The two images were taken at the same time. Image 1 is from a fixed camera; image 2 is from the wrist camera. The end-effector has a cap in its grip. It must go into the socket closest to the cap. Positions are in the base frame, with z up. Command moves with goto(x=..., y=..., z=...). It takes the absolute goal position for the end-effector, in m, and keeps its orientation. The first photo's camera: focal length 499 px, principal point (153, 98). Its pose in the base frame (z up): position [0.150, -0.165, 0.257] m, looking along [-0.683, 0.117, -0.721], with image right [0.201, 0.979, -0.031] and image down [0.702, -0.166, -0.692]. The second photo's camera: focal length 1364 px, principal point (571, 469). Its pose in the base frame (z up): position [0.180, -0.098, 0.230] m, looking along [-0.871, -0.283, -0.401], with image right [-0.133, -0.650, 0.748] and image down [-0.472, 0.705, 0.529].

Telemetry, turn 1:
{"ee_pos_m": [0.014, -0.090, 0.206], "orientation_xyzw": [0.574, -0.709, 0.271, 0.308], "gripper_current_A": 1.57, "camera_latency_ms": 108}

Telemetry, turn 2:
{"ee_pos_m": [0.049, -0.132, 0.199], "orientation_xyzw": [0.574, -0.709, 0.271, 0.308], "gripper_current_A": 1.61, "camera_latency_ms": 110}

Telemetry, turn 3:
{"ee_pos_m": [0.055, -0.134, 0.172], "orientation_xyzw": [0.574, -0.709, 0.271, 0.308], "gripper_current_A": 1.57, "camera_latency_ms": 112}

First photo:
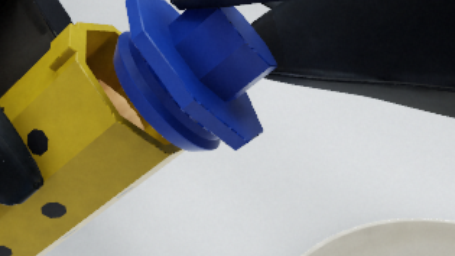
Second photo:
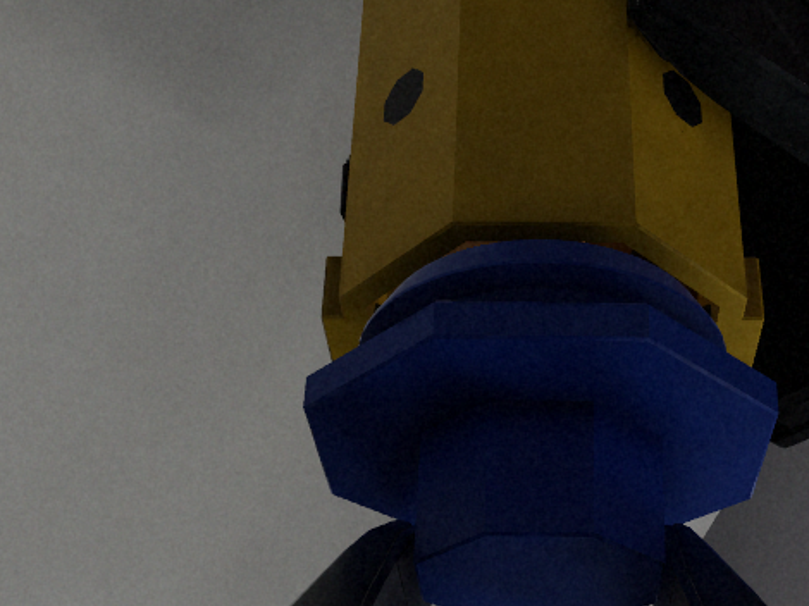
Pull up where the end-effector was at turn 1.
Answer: [0.014, -0.090, 0.206]
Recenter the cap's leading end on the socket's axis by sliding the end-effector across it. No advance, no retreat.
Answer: goto(x=0.042, y=-0.133, z=0.171)
